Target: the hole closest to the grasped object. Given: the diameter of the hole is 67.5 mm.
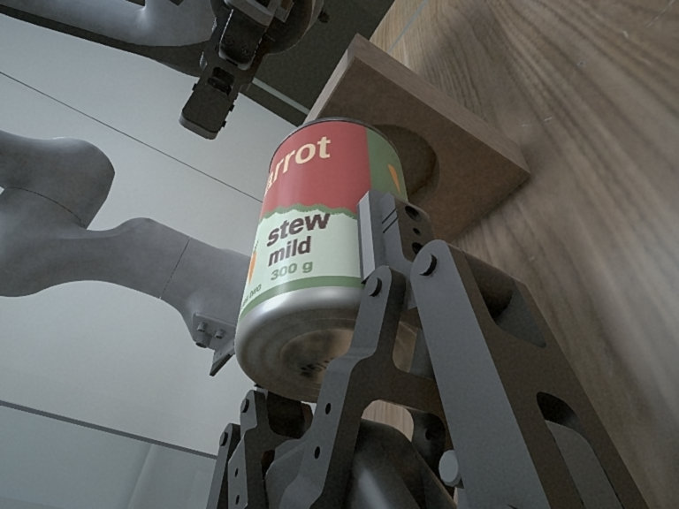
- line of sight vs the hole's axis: 35 degrees
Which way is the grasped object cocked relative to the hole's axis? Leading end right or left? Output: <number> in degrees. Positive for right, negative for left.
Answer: -4
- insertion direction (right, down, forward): [0.07, -0.71, 0.70]
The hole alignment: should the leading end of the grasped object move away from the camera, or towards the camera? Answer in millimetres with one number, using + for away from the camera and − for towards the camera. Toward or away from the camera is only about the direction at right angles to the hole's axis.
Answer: 20
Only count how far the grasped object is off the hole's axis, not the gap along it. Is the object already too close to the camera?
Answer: Yes
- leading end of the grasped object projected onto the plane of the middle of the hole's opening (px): (340, 145)
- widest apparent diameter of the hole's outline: 117 px
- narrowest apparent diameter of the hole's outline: 97 px
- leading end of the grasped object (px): (336, 179)
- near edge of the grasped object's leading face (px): (336, 116)
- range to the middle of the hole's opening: 24.4 cm
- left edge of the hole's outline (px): (323, 174)
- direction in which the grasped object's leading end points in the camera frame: [0.00, -0.71, 0.70]
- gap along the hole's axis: 32 mm
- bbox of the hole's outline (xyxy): [323, 124, 439, 221]
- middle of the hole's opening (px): (380, 177)
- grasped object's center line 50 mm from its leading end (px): (335, 250)
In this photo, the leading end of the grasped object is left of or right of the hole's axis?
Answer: left
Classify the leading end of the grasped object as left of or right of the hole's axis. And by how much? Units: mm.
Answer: left, 24 mm
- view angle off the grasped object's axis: 35 degrees
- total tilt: 4 degrees
